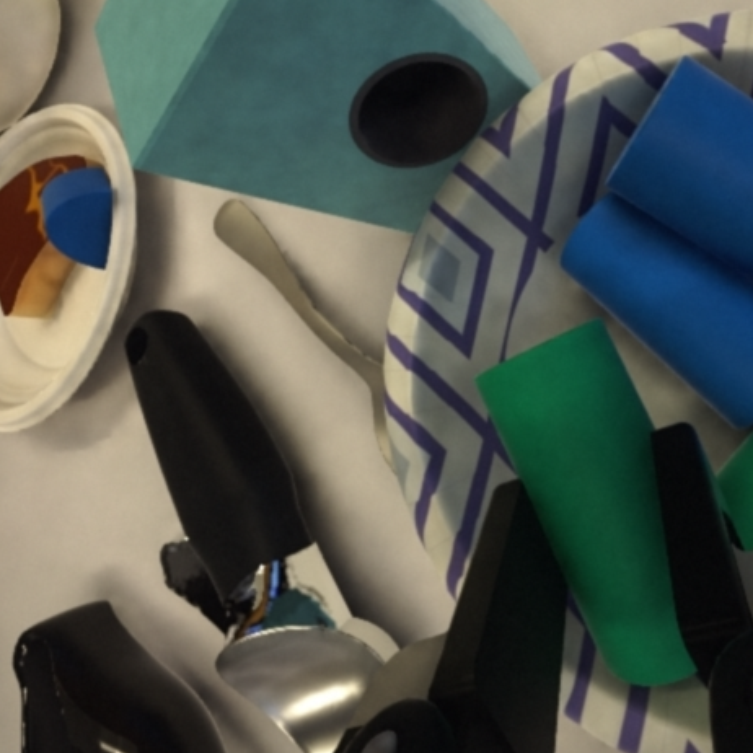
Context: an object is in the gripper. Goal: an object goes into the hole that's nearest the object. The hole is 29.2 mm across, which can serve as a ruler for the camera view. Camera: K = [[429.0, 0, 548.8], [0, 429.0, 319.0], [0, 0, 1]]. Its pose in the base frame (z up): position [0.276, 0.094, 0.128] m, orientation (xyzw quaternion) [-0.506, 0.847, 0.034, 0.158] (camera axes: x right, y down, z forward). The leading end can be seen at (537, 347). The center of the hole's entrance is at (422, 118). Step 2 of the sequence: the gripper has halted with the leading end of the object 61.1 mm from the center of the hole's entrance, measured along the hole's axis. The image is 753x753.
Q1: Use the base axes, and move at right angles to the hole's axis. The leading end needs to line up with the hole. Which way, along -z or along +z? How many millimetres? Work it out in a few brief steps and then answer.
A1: Move right ≈ -0.5 mm, along [0.00, -0.96, -0.28]
Move farther from the camera ≈ -0.2 mm, along [0.00, 0.28, -0.96]
z: -0.5 × -0.28 + -0.2 × -0.96 = 0.3 mm
Final answer: 0.3 mm +z
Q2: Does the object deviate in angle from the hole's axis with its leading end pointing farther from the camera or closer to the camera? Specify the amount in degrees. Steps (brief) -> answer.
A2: Leading end at (537, 347)
50 mm back along its center line: (648, 580)
If it were straight, that would be at (660, 600)
The difference has a component of 19.0 px farther from the camera
At about 2.28 px/mm, that's 19.0 / 2.28 = 8.3 mm
Its rear end leans asin(8.3 / 50) = 10° that way, so its leading end points closer to the camera
Final answer: 10° closer
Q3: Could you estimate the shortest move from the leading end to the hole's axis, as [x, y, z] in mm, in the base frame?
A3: [0.0, 0.4, 0.3]
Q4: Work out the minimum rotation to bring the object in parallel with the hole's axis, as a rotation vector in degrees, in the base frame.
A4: [0, 9, 3]
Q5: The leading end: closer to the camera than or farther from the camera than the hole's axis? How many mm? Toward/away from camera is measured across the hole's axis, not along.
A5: 0.2 mm farther
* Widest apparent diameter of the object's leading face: 141 px
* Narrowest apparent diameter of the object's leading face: 3 px
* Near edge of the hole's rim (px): (398, 68)
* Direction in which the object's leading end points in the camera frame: [-0.43, -0.90, 0.07]
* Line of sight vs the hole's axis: 48°
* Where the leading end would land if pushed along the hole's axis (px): (425, 117)
